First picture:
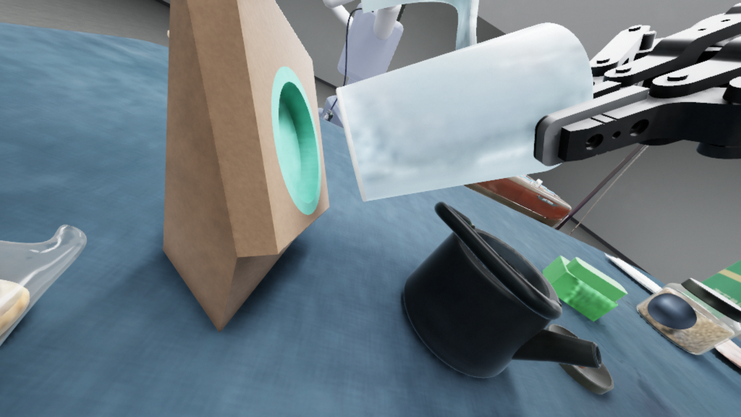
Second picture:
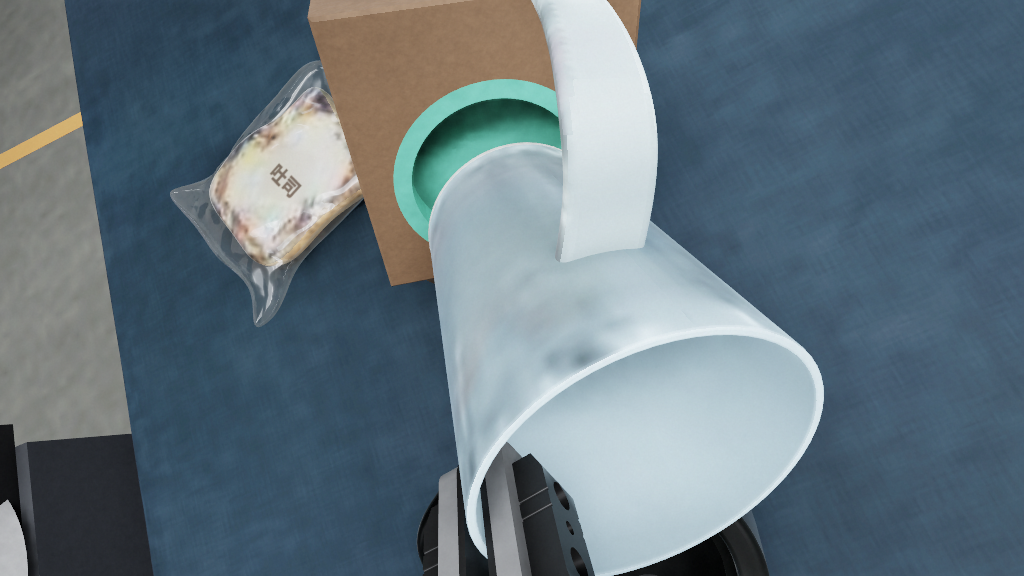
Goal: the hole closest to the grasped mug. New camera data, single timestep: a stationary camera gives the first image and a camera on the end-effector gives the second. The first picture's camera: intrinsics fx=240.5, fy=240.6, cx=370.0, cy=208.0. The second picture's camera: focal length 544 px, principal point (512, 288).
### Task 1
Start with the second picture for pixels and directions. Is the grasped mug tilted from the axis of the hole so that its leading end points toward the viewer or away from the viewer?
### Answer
away
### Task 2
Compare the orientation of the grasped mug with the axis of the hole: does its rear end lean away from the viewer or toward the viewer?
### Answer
toward
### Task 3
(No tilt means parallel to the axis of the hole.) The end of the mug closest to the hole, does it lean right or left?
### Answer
It leans left.
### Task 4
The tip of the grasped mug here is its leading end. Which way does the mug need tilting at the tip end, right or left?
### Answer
Right
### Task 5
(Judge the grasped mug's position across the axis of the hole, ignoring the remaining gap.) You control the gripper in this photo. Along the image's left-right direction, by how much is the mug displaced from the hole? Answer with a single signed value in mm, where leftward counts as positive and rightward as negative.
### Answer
-1.0 mm
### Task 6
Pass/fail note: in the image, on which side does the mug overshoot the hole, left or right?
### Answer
Right
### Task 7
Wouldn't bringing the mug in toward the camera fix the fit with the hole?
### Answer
Yes
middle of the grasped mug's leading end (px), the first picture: (350, 148)
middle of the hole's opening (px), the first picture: (303, 146)
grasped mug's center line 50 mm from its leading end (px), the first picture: (436, 128)
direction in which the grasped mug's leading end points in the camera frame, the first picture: [-0.97, 0.23, 0.00]
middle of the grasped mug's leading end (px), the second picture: (517, 228)
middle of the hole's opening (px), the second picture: (497, 179)
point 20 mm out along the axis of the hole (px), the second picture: (507, 210)
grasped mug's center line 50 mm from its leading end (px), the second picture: (563, 312)
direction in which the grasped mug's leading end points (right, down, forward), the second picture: [-0.25, -0.56, 0.79]
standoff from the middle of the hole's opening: 26.5 mm
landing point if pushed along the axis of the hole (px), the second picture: (502, 186)
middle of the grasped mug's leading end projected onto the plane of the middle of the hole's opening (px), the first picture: (304, 152)
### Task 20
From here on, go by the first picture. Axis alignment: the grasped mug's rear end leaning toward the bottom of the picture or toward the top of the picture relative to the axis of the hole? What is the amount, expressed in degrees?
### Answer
up, 7.8°
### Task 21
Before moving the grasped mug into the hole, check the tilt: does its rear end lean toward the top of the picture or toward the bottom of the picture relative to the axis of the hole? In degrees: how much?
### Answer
up, 7.8°
